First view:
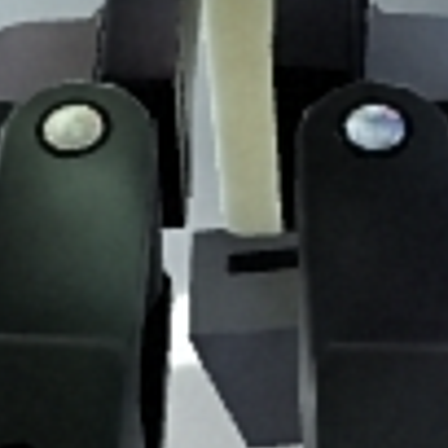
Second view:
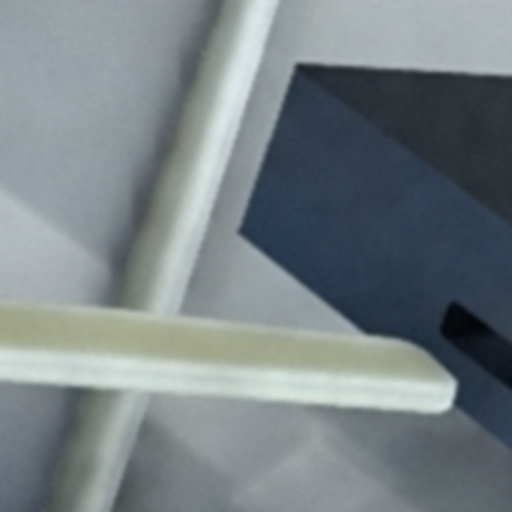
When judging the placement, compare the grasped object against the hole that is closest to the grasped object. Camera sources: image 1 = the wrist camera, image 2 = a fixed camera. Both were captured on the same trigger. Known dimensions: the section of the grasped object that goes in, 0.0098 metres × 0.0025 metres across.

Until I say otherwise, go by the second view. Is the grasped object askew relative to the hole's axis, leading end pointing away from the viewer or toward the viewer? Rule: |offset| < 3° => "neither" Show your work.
If it were straight, the grasped object would be seen about 46° from end-on
It's seen about 56° from end-on
Its tail end leans 56 - 46 = 10° away from the viewer, so its leading end points toward the viewer
=> Toward

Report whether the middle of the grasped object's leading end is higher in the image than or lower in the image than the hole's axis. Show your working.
Leading end at (438, 377), hole at (485, 347)
Gap along the axis ≈ 4.1 mm
Pushed straight in, it lands at (475, 376)
Its miss has a component of 28.9 px toward the bottom of the picture
Scale that way ≈ 12.61 px/mm
Offset = 28.9 / 12.61 = 2.3 mm
=> Lower

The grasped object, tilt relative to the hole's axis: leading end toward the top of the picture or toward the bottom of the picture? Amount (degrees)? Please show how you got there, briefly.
Leading end at (438, 377)
30 mm back along its center line: (100, 346)
If it were straight, that would be at (141, 386)
The difference has a component of 41.8 px toward the top of the picture
At about 13.75 px/mm, that's 41.8 / 13.75 = 3.0 mm
Its tail end leans asin(3.0 / 30) = 6° that way, so its leading end points toward the bottom of the picture
=> Down, 6°

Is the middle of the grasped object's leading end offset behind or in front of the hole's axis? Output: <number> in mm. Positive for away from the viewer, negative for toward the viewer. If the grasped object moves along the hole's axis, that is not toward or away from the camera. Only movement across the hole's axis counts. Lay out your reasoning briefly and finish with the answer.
The second view: leading end at (438, 377), hole at (485, 347)
The first view: leading end at (257, 228), hole at (264, 261)
Let g be the gap along the axis, d the offset away from the second view's camera, and s the offset downward in the second view
s ≈ 2.3 mm
In the second view it looks 3.8 mm out along the axis: 0.71 g + 0.71 d = 3.8
In the first view it looks 0.9 mm across the axis (right is positive): 0.99 d - 0.14 s = 0.9
Solving: g = 4.1 mm, d = 1.2 mm
=> 1.2

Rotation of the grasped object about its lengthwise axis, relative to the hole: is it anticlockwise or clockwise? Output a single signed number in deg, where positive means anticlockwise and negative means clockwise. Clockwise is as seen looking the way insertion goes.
2
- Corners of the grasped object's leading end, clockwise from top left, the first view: (225, 221), (289, 220), (289, 236), (225, 237)
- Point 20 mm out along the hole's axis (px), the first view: (229, 182)
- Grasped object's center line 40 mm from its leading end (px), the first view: (251, 47)
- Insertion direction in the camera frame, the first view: [0.26, 0.65, 0.71]
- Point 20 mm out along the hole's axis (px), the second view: (297, 351)
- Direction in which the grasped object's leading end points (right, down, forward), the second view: [0.82, 0.10, 0.56]
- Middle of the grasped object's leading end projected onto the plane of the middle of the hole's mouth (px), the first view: (264, 244)
